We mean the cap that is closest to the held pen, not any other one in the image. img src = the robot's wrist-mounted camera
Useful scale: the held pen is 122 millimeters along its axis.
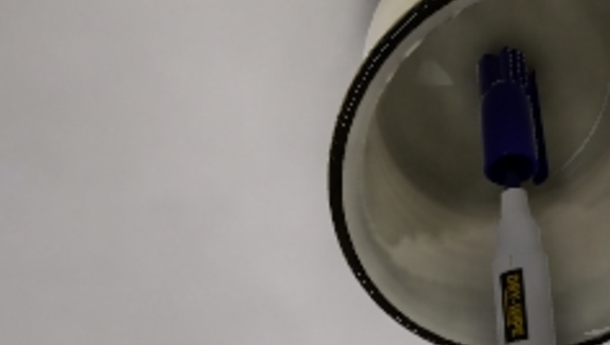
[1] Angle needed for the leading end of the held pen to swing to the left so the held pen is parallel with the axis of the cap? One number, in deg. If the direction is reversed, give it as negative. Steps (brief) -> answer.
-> Leading end at (511,171)
50 mm back along its center line: (526,334)
If it were straight, that would be at (526,331)
The difference has a component of 0.7 px to the left
At about 3.79 px/mm, that's 0.7 / 3.79 = 0.2 mm
Its tail end leans asin(0.2 / 50) = 0° that way
Final answer: 0

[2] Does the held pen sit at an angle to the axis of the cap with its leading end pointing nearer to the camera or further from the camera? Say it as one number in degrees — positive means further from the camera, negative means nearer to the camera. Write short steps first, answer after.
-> If it were straight, the held pen would be seen about 54° from end-on
It's seen about 56° from end-on
Its tail end leans 56 - 54 = 2° further from the camera, so its leading end points nearer to the camera
Final answer: -2

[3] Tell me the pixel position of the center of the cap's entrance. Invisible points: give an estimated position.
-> (511,169)

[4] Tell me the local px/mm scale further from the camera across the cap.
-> 2.2

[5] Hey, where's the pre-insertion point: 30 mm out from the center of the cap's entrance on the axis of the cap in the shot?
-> (519,261)

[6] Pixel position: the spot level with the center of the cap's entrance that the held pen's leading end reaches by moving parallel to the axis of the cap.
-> (511,169)
